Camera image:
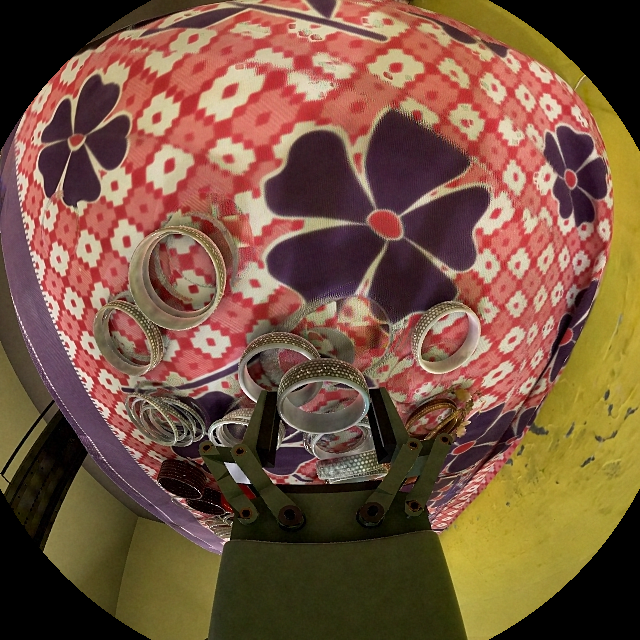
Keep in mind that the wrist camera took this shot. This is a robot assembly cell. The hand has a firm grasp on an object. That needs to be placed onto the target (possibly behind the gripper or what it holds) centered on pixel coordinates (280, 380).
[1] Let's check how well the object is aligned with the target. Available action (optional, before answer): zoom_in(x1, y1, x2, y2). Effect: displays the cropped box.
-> zoom_in(130, 180, 420, 470)
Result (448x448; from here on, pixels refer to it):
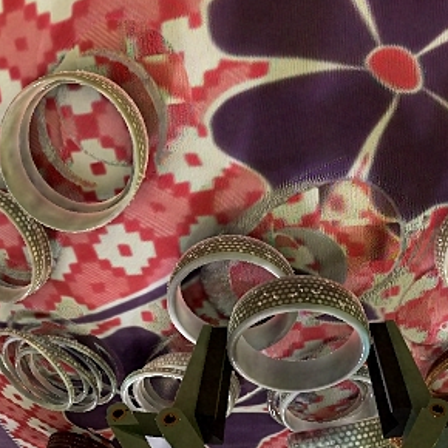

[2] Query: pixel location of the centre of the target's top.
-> [232, 309]

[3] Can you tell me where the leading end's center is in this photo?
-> [297, 324]

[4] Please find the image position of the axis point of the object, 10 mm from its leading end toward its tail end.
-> [298, 340]

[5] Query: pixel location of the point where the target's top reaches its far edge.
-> [237, 356]

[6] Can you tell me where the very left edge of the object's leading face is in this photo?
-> [230, 323]

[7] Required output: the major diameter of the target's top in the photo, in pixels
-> 132

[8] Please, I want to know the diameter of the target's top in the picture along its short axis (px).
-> 102

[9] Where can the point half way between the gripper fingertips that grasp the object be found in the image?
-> [298, 331]

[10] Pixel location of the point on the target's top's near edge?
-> [227, 252]

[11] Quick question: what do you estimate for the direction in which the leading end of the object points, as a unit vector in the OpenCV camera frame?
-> [-0.02, -0.52, 0.85]

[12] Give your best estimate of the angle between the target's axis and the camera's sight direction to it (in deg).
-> 40

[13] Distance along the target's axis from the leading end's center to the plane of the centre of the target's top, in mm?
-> 5.6 mm

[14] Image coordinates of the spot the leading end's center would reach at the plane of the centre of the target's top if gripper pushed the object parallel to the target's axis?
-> [296, 317]

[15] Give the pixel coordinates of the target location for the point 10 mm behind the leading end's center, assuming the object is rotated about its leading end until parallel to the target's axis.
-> [299, 338]

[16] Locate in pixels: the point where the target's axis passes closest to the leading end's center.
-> [231, 317]

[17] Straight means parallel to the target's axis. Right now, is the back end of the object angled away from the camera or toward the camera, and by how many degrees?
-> Away from the camera, 6 degrees

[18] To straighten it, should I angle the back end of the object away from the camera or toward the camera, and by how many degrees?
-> Toward the camera, 6 degrees

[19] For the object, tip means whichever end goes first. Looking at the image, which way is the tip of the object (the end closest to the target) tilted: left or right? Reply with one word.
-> right

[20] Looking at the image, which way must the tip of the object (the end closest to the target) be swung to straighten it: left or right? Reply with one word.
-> left

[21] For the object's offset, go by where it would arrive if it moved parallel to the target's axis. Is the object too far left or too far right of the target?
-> right

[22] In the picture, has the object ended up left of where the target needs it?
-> No

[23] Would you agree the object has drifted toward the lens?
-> No

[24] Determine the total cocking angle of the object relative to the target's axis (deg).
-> 7
